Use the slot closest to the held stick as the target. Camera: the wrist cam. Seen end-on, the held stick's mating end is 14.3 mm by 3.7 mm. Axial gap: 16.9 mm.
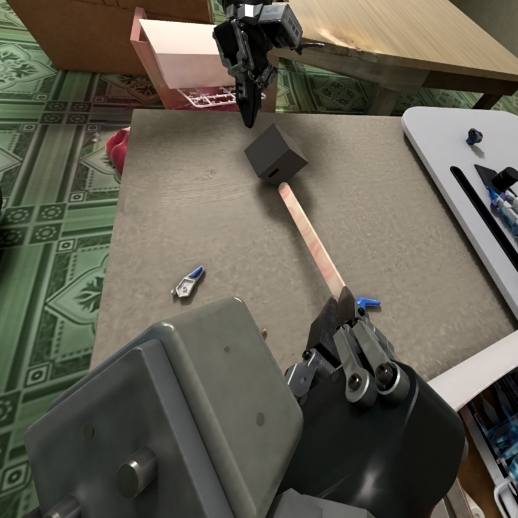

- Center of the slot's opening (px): (273, 173)
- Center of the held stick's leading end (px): (281, 184)
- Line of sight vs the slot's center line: 54.6°
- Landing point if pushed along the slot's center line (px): (275, 174)
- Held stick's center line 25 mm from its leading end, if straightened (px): (290, 200)

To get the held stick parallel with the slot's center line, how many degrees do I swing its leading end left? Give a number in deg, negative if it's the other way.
1.0

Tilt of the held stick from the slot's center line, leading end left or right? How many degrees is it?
1.0° right

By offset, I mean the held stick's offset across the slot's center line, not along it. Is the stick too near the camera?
No

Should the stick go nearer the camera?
Yes

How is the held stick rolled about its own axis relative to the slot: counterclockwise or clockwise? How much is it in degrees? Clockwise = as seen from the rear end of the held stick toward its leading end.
Hard to tell from this view: probably between 11.0° clockwise and 24.0° counterclockwise. I'd look again from closer, or from another side.

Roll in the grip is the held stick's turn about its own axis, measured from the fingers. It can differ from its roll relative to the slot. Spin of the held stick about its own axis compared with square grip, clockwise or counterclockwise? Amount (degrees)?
Unclear from this view: probably between 16.0° clockwise and 18.0° counterclockwise. I'd look again from closer, or from another side.

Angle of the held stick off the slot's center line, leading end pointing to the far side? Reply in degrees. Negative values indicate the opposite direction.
15.6
